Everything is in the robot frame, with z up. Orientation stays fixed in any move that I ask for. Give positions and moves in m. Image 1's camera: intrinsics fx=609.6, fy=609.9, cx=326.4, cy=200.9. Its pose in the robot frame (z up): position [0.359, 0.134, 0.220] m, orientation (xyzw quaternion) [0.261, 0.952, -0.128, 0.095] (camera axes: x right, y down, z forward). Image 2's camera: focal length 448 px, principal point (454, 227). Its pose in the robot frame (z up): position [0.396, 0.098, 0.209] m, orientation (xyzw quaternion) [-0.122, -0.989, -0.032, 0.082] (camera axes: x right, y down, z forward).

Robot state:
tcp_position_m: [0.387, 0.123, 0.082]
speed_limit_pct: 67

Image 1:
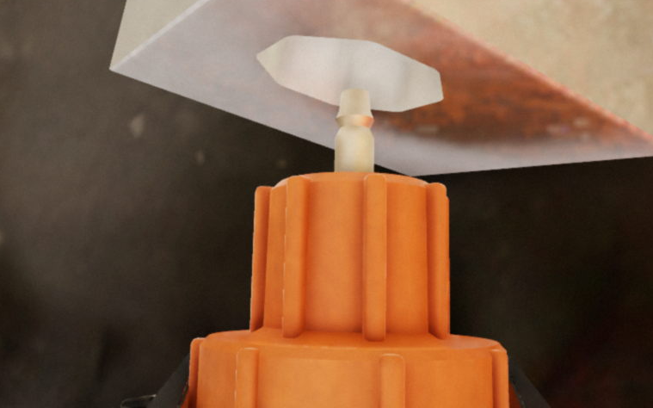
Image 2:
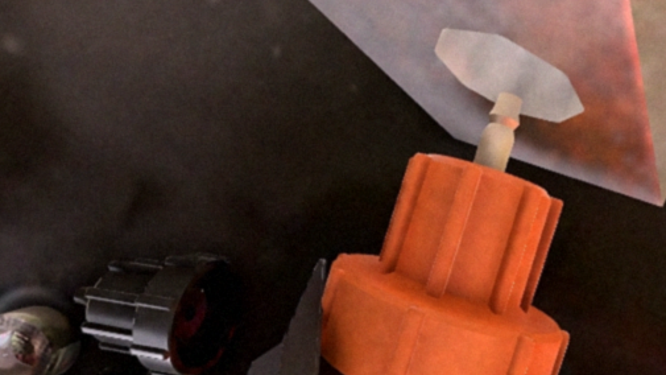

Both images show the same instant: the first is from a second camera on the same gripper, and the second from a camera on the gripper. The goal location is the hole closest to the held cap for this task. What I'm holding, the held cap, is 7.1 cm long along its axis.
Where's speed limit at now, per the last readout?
67%
